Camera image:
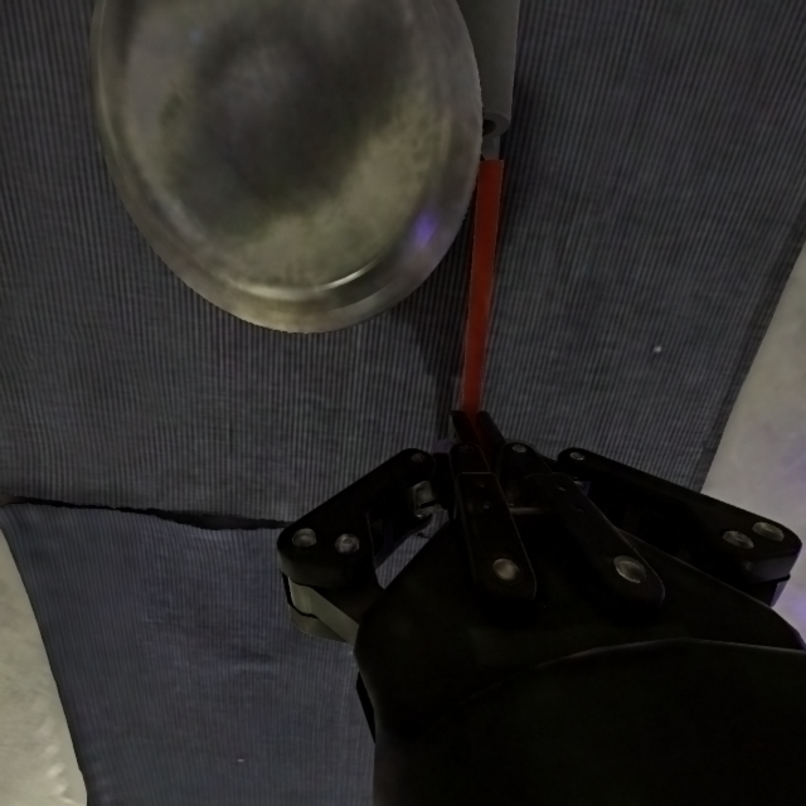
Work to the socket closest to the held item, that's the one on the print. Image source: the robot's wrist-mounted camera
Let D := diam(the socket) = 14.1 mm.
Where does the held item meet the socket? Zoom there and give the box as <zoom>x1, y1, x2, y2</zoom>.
<zoom>440, 50, 610, 220</zoom>
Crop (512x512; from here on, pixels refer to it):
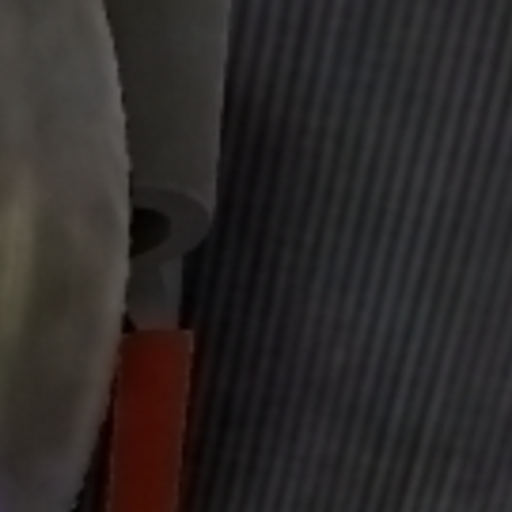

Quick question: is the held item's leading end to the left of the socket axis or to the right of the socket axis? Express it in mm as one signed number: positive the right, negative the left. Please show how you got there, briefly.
Leading end at [156, 337], socket at [111, 235]
Gap along the axis ≈ 11.4 mm
Pushed straight in, it lands at [164, 222]
Its miss has a component of 52.2 px to the right
Scale that way ≈ 8.71 px/mm
Offset = 52.2 / 8.71 = 6.0 mm
Final answer: 6.0

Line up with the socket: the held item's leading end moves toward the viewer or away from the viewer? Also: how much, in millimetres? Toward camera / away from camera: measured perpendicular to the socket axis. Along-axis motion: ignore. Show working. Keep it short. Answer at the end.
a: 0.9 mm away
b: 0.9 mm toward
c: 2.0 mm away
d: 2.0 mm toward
Leading end at [156, 337], socket at [111, 235]
Gap along the axis ≈ 11.4 mm
Pushed straight in, it lands at [164, 222]
Its miss has a component of 7.7 px toward the viewer
Scale that way ≈ 3.87 px/mm
Offset = 7.7 / 3.87 = 2.0 mm
Final answer: c

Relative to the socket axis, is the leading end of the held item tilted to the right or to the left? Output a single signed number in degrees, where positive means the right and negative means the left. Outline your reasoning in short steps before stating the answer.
Leading end at [156, 337]
10 mm back along its center line: [148, 433]
If it were straight, that would be at [150, 431]
The difference has a component of 1.9 px to the left
At about 8.32 px/mm, that's 1.9 / 8.32 = 0.2 mm
Its tail end leans asin(0.2 / 10) = 1° that way, so its leading end points to the right
Final answer: 1

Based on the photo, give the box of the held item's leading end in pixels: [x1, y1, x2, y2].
[120, 328, 193, 345]

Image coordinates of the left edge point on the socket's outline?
[51, 240]

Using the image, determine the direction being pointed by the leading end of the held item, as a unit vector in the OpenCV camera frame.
[0.00, -0.91, -0.41]

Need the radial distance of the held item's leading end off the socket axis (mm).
6.3 mm
